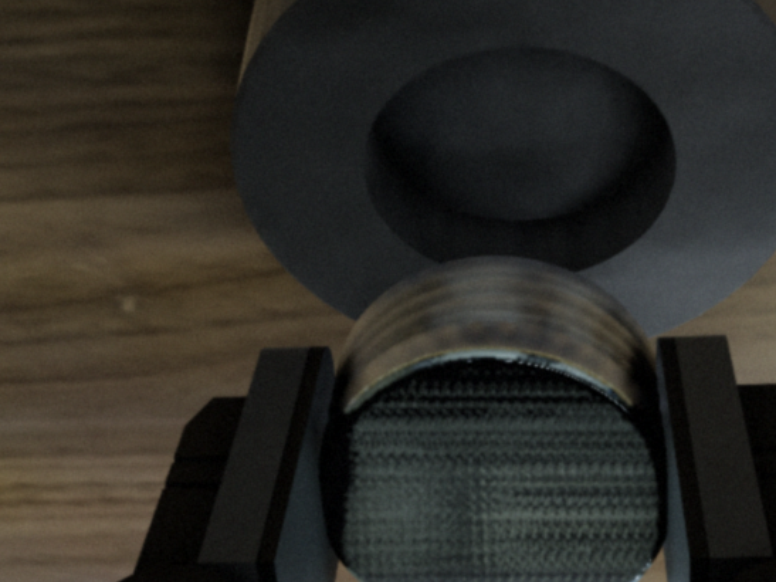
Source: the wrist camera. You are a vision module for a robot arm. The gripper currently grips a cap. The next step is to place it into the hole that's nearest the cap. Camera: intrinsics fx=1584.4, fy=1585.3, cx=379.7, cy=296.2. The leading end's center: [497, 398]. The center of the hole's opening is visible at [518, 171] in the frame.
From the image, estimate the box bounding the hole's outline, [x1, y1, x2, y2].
[364, 46, 676, 280]

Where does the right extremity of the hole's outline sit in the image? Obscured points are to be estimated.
[676, 172]

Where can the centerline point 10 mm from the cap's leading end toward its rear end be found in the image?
[494, 453]

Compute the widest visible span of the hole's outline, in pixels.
312

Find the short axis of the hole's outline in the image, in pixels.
233

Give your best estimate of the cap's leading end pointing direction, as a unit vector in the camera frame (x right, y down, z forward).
[0.09, -0.50, 0.86]

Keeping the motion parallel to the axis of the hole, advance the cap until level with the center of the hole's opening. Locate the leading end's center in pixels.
[501, 201]

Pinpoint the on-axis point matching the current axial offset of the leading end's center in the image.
[516, 369]

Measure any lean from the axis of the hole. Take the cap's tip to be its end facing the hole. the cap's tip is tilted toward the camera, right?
no

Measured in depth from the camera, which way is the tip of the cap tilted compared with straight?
Away from the camera

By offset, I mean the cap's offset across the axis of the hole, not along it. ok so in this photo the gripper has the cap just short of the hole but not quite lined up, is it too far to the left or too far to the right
too far to the left

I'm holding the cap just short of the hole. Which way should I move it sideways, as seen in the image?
Right.

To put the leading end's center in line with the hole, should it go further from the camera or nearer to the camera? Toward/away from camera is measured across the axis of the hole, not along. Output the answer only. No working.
nearer

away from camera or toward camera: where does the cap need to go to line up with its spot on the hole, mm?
toward camera, 5 mm
